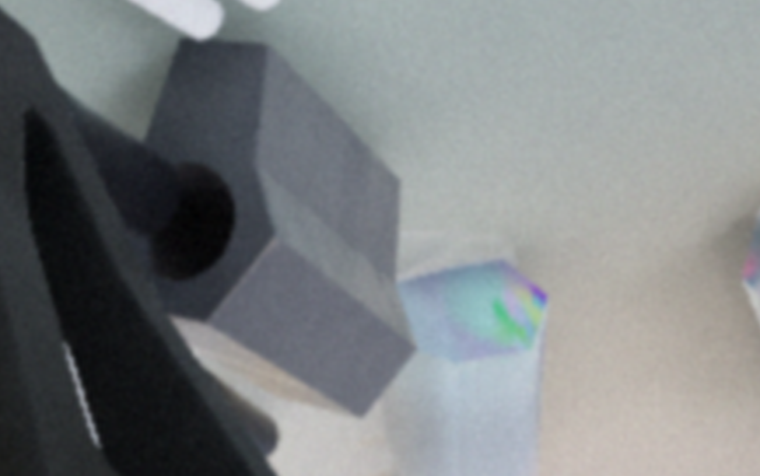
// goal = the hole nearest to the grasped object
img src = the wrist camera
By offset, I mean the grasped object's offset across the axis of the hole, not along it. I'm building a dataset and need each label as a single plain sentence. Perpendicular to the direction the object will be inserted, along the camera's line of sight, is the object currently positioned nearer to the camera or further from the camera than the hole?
It is positioned further from the camera.
